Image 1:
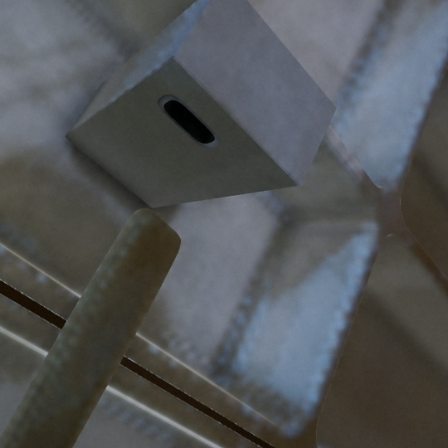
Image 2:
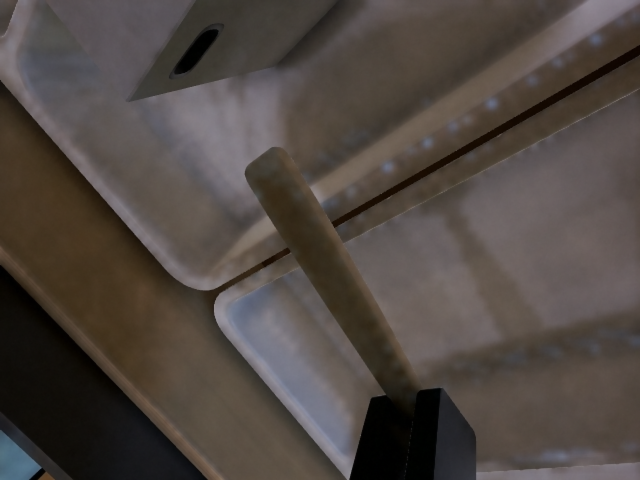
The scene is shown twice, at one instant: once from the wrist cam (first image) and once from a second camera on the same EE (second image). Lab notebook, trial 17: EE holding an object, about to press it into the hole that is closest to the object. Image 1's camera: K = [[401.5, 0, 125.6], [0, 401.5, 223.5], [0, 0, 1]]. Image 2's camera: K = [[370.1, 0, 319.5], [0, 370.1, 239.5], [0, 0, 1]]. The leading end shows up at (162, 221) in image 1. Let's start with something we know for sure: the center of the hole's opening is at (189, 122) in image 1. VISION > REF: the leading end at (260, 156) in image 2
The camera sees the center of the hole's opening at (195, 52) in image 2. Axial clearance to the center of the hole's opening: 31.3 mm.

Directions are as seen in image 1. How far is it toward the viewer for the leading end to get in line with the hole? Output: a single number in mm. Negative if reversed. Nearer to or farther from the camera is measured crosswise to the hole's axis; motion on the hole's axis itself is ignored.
-7
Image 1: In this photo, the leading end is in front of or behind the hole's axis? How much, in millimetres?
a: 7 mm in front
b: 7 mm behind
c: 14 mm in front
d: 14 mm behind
a
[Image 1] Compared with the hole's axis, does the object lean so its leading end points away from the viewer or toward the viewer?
Away
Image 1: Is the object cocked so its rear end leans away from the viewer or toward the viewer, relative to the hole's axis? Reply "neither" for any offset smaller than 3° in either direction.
Toward
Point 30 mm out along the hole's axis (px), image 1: (137, 211)
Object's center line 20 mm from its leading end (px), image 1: (120, 293)
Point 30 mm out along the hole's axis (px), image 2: (266, 148)
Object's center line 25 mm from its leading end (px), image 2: (310, 238)
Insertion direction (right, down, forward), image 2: [-0.58, -0.79, -0.19]
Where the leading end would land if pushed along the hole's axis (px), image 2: (179, 46)
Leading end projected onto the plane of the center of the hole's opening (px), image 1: (217, 122)
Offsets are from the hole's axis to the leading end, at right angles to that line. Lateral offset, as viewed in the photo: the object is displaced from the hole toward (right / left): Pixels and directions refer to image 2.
Left
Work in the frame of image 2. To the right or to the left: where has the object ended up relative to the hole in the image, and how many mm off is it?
To the left, 2 mm
